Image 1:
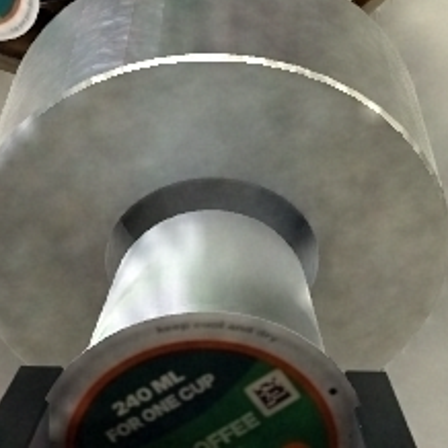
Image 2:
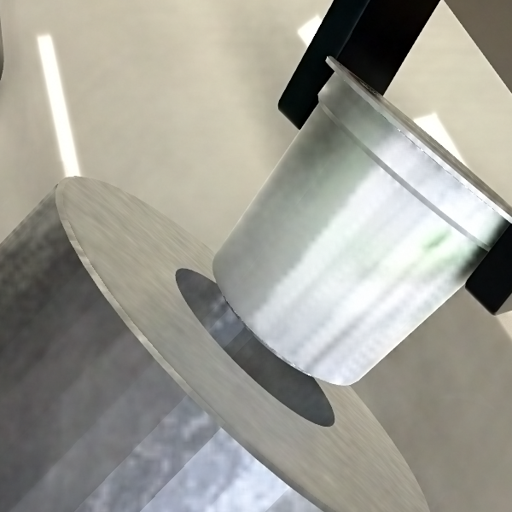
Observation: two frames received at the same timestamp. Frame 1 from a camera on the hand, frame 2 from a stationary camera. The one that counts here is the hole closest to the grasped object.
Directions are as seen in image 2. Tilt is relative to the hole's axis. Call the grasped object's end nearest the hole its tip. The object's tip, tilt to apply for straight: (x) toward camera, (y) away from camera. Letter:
x

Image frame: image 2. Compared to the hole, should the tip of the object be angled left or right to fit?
Left.

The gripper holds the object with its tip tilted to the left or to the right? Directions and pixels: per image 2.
The tip is tilted to the right.
